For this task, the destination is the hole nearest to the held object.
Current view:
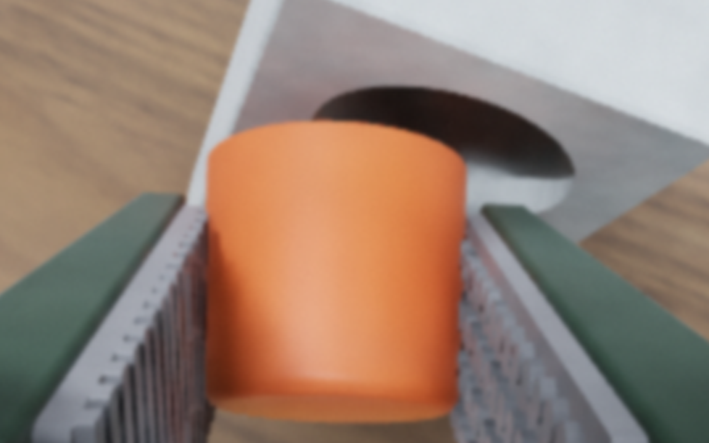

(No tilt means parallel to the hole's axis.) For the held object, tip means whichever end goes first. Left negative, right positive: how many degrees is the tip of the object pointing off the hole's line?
-11°
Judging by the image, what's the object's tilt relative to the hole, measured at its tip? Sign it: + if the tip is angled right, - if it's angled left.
-11°
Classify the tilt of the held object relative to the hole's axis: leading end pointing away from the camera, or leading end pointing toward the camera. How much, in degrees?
5° toward
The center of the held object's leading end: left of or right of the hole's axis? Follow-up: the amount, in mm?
10.4 mm left
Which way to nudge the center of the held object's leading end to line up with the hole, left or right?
right
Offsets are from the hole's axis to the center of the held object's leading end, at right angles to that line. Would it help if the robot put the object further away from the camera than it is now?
No
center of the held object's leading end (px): x=337, y=170
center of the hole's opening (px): x=441, y=159
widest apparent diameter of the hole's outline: 268 px
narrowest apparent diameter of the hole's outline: 122 px
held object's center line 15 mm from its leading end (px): x=333, y=312
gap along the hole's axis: 3.0 mm
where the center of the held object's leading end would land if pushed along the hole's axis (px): x=343, y=143
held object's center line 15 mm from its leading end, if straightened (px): x=306, y=305
